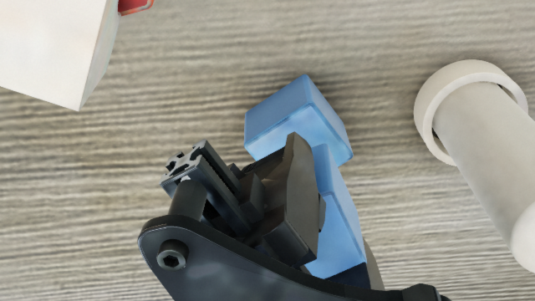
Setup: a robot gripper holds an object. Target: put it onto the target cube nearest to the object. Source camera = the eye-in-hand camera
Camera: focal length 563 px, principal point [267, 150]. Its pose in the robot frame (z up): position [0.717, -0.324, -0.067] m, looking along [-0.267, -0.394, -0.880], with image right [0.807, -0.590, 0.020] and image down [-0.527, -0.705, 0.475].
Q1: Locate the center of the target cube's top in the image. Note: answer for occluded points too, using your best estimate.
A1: [299, 151]
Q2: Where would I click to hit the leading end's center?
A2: [299, 192]
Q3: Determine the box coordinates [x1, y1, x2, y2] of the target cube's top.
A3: [241, 99, 355, 199]
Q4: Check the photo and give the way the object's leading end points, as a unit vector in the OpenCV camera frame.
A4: [0.02, -0.51, 0.86]
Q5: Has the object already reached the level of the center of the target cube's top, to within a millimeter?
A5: no
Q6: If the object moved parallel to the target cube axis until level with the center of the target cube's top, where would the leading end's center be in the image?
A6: [294, 152]
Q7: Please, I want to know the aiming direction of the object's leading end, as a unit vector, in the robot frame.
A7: [0.06, 0.00, -1.00]
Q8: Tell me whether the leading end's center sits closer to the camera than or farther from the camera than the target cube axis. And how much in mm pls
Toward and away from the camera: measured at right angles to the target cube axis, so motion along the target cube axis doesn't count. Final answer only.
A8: 0.0 mm
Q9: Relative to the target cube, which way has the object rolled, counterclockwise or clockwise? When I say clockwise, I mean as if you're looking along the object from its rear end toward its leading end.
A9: clockwise
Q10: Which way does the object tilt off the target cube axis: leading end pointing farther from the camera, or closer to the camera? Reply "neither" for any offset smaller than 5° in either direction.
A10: neither
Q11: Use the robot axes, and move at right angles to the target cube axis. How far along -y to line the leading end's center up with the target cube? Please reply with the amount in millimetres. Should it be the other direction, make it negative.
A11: 0.8
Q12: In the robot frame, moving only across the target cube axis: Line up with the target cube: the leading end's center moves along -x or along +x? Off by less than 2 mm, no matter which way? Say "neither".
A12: neither
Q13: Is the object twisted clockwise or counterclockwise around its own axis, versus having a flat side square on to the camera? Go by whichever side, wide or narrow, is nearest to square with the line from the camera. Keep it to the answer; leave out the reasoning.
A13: counterclockwise
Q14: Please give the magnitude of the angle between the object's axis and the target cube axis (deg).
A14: 3°
